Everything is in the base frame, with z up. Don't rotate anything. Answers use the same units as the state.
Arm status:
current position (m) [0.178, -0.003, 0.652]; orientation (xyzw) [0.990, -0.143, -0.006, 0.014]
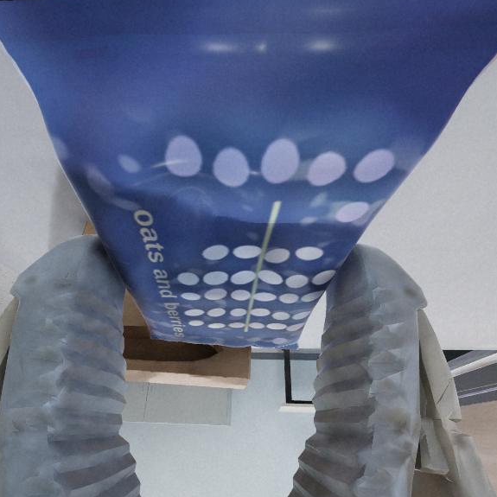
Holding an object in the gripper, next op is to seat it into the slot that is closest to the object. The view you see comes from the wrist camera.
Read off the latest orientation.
[0.990, -0.143, -0.006, 0.014]
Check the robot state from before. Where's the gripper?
[0.178, -0.003, 0.652]
